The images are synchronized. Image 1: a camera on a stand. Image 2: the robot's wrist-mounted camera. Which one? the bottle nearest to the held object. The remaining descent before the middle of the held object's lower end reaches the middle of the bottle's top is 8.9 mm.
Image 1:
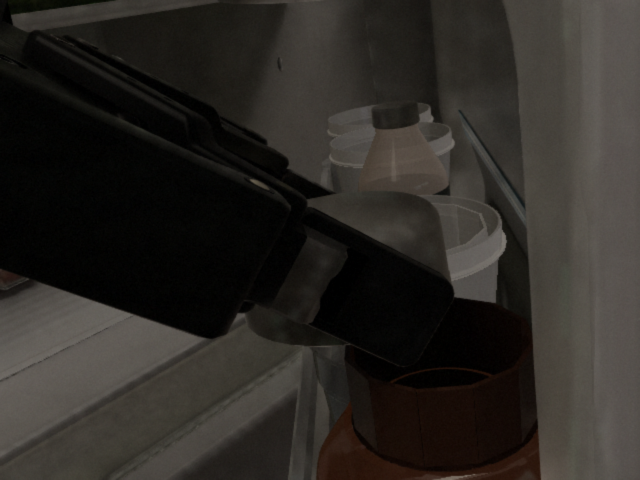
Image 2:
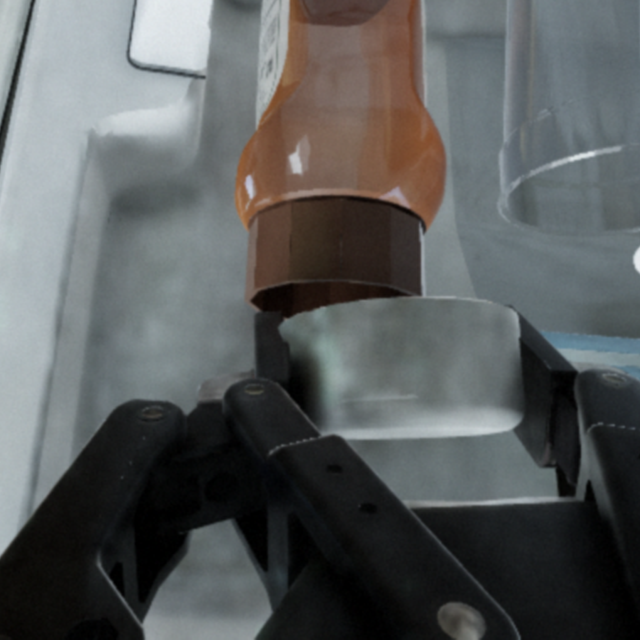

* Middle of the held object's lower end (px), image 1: [348, 301]
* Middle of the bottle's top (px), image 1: [436, 338]
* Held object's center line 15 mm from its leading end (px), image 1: [340, 247]
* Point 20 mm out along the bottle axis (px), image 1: [430, 265]
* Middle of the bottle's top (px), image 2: [333, 305]
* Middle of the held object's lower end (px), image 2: [393, 325]
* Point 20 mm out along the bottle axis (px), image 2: [332, 381]
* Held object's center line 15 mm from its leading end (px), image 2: [399, 391]
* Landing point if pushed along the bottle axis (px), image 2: [393, 288]
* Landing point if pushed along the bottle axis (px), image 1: [352, 331]
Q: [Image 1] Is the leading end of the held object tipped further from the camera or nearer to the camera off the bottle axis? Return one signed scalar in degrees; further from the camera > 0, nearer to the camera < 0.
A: -4
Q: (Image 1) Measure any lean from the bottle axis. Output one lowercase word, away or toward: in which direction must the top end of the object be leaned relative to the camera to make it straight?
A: toward
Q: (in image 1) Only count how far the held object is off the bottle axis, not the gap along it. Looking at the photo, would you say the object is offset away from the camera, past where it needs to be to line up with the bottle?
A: Yes
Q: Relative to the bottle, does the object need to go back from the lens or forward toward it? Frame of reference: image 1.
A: Forward toward the lens, 8.3 mm.
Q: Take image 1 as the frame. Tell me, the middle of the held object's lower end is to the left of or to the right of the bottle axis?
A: Left
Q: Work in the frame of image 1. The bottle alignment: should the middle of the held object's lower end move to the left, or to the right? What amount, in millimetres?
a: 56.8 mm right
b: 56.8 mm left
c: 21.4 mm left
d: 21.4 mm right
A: d
